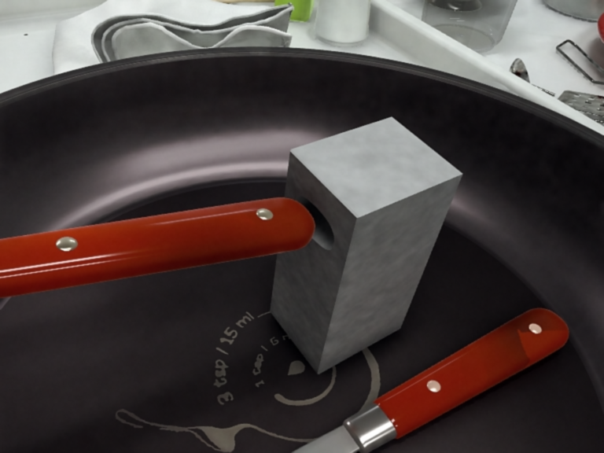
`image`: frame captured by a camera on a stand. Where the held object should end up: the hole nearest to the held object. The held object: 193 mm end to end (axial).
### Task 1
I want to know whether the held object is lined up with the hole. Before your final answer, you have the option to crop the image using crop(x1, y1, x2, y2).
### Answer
crop(80, 90, 380, 390)
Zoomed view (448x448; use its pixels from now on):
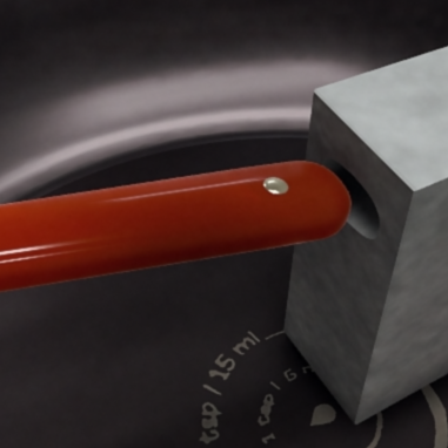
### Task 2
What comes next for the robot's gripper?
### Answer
Tilt the held object's back end 10° toward the bottom of the picture, pivoting on its leading end. Move the held object 1 mm toward the bottom of the picture and 4 mm away from the viewer. Then slide it straight in.
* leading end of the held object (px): [344, 193]
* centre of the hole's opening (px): [349, 198]
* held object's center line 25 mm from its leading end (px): [225, 214]
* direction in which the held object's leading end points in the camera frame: [0.86, -0.16, 0.49]
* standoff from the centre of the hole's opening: 3 mm
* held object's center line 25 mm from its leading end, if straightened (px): [231, 238]
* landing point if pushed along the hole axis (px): [355, 188]
